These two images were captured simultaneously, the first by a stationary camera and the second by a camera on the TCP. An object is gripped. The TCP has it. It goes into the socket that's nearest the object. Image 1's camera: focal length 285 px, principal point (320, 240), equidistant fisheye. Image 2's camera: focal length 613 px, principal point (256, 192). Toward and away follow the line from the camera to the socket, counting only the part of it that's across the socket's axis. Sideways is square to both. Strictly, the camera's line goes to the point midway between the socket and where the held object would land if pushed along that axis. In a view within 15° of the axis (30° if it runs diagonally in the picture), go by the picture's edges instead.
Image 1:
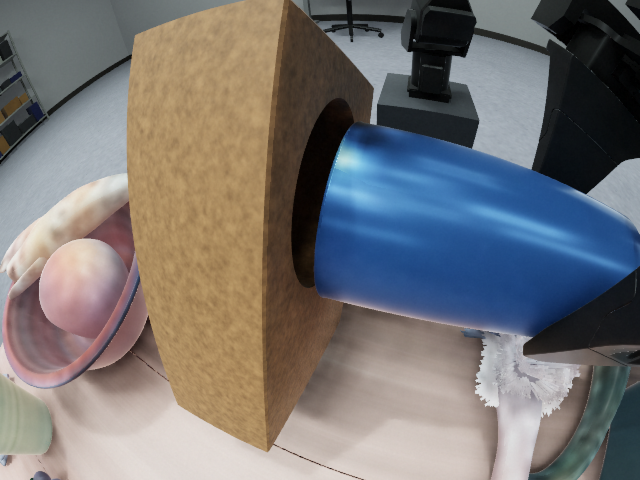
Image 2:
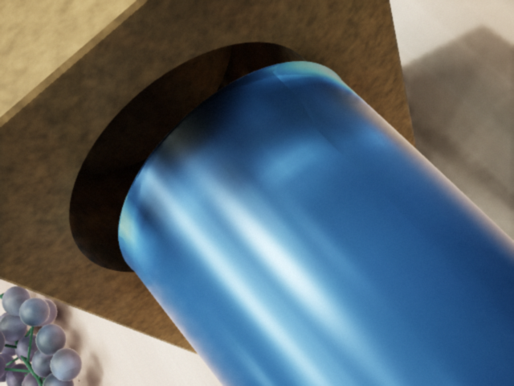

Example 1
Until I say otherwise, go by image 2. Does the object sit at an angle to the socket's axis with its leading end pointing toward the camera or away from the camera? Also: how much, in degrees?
Toward, 1.4 deg
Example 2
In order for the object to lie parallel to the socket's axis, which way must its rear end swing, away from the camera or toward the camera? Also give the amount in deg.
Toward, 1.4 deg
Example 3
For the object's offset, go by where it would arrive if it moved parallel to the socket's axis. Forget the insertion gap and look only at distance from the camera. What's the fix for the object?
Move it toward the camera.
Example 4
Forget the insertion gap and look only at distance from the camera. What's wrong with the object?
Too far from the camera.
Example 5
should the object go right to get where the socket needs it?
no
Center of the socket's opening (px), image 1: (332, 194)
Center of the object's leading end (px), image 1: (344, 210)
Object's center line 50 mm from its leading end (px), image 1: (487, 244)
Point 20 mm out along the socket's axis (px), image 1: (393, 206)
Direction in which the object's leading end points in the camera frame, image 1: [-0.94, -0.23, 0.25]
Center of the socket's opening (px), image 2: (206, 169)
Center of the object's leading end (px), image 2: (240, 178)
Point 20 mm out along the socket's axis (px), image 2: (261, 234)
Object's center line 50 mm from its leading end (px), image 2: (403, 357)
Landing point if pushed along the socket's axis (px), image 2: (230, 167)
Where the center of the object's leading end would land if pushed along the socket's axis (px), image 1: (334, 208)
